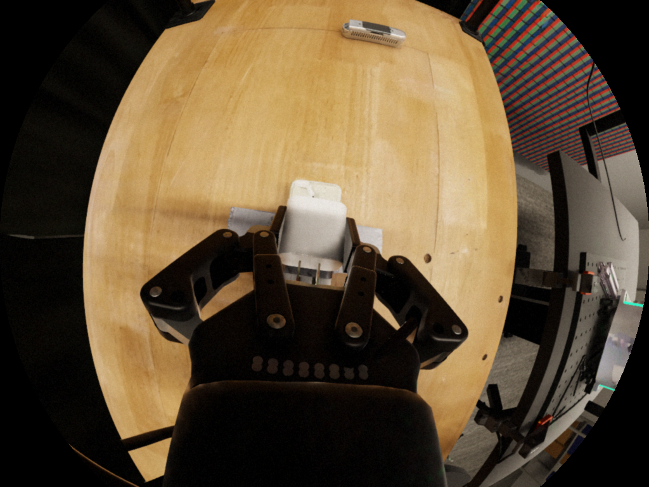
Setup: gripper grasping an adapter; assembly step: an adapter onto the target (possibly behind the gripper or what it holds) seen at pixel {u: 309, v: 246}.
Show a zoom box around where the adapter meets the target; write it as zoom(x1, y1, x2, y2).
zoom(250, 150, 380, 280)
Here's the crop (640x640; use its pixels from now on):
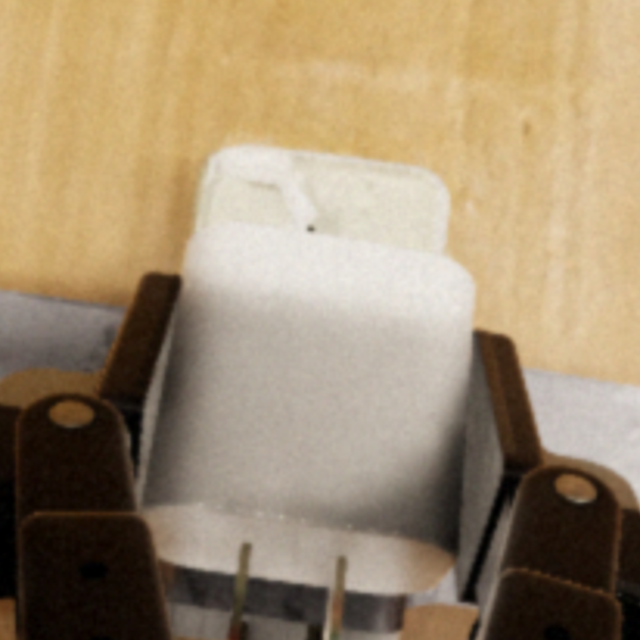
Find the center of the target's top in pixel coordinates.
(293, 475)
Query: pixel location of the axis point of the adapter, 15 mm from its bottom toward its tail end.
(311, 409)
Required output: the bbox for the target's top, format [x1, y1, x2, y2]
[155, 313, 431, 636]
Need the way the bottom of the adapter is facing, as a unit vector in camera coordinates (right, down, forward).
[-0.16, 0.36, 0.92]
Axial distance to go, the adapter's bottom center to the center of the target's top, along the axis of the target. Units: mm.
Can't tell exactly from nearly end-on: probably 3 to 22 mm. A side view would help.
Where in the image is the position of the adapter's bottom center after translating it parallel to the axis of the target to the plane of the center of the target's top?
(299, 451)
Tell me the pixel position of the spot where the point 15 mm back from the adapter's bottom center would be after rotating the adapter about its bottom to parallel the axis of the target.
(300, 446)
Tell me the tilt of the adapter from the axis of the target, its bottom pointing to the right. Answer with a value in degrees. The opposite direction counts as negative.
-6
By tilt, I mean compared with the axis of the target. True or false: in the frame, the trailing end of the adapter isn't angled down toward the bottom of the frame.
True
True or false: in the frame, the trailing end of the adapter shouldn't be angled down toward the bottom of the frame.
False
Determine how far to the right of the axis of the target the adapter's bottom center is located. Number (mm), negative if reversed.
1
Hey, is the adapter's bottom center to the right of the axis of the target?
yes
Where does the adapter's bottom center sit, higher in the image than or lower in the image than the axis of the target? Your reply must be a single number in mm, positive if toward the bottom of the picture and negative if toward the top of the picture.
-4
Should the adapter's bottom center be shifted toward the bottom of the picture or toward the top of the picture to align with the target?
down
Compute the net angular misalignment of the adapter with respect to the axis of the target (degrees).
21 degrees
